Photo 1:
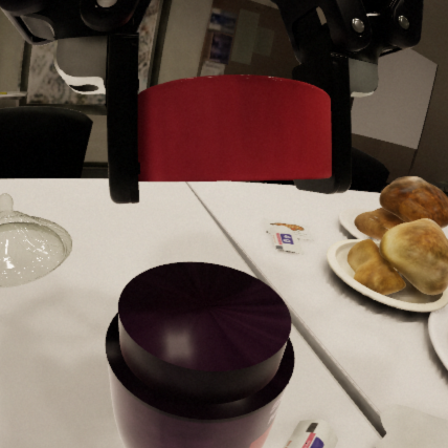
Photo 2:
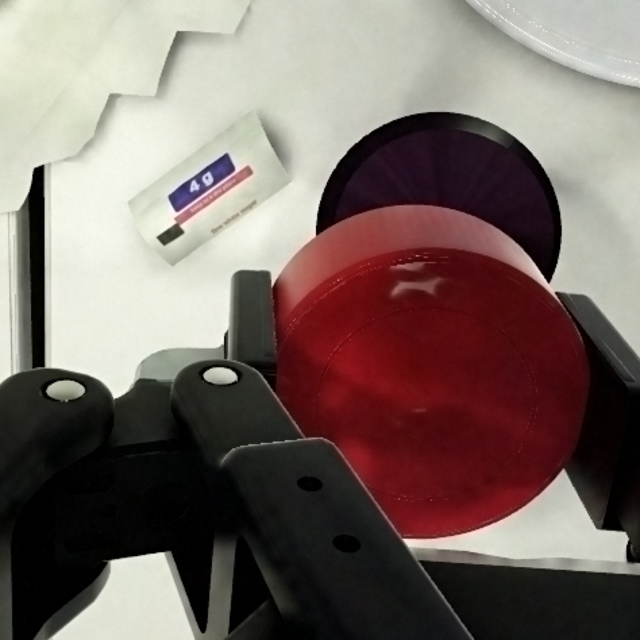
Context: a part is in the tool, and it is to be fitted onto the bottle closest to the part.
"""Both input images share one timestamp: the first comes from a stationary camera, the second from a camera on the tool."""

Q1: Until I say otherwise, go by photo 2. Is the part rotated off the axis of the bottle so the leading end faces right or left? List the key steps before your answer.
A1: Leading end at (405,343)
20 mm back along its center line: (423,404)
If it were straight, that would be at (413,370)
The difference has a component of 11.6 px right
At about 6.88 px/mm, that's 11.6 / 6.88 = 1.7 mm
Its back end leans asin(1.7 / 20) = 5° that way, so its leading end points left
=> left
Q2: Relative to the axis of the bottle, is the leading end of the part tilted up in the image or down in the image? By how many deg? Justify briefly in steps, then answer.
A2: Leading end at (405,343)
20 mm back along its center line: (423,404)
If it were straight, that would be at (413,370)
The difference has a component of 35.5 px down in the image
At about 6.67 px/mm, that's 35.5 / 6.67 = 5.3 mm
Its back end leans asin(5.3 / 20) = 15° that way, so its leading end points up in the image
=> up, 15°
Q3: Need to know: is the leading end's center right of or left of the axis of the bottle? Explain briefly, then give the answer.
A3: Leading end at (405,343), bottle at (441,237)
Gap along the axis ≈ 27.6 mm
Pushed straight on, it lands at (398,316)
Its miss has a component of 42.5 px left
Scale that way ≈ 5.22 px/mm
Offset = 42.5 / 5.22 = 8.1 mm
=> left
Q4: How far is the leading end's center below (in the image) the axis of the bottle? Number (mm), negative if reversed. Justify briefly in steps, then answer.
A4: Leading end at (405,343), bottle at (441,237)
Gap along the axis ≈ 27.6 mm
Pushed straight on, it lands at (398,316)
Its miss has a component of 79.7 px down in the image
Scale that way ≈ 5.1 px/mm
Offset = 79.7 / 5.1 = 15.6 mm
=> 15.6
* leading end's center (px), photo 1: (232,176)
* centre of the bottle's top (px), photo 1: (206,305)
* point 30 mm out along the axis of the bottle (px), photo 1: (224,185)
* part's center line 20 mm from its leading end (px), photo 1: (231,98)
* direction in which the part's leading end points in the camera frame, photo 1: [0.01, 0.98, 0.21]
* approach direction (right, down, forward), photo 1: [-0.18, 0.90, 0.40]
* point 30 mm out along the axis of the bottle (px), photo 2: (458,253)
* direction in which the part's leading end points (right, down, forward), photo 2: [0.04, -0.33, 0.94]
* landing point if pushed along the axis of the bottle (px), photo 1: (216,270)
